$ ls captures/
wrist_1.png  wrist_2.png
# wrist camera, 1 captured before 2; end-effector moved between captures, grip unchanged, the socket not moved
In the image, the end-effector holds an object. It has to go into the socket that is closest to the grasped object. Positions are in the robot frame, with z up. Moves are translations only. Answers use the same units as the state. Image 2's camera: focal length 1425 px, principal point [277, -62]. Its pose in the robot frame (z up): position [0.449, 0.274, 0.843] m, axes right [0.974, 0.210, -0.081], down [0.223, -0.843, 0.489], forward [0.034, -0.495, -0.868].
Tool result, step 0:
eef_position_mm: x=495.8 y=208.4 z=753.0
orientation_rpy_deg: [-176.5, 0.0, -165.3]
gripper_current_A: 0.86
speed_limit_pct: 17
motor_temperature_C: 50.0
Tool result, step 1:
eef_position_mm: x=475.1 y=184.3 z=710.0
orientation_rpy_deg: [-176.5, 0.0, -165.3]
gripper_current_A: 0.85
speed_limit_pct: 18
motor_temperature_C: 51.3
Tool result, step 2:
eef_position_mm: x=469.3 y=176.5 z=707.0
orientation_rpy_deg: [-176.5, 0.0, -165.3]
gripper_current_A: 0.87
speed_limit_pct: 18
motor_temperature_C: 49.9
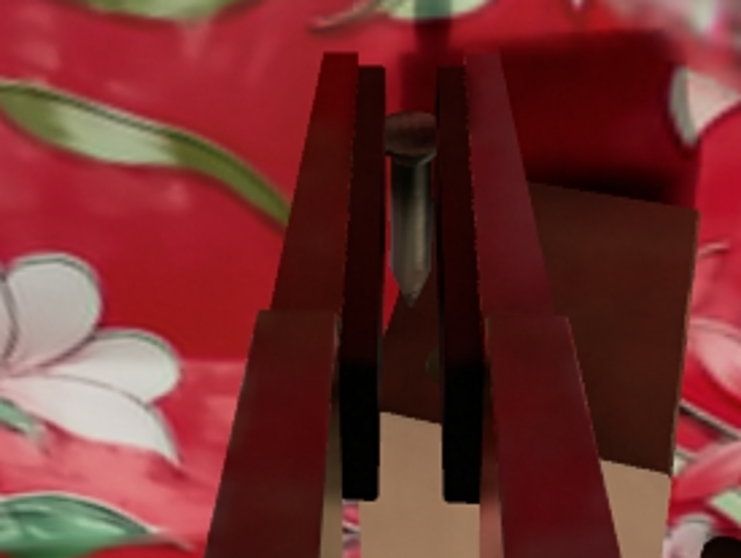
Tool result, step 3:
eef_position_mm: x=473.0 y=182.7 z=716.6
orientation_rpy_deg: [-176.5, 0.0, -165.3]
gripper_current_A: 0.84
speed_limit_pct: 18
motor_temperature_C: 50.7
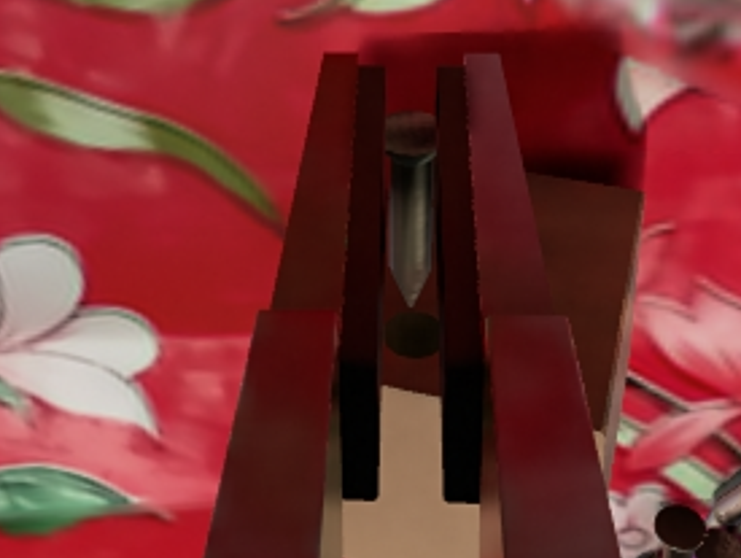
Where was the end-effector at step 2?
x=469.3 y=176.5 z=707.0

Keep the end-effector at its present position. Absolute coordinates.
x=473.0 y=182.7 z=716.6
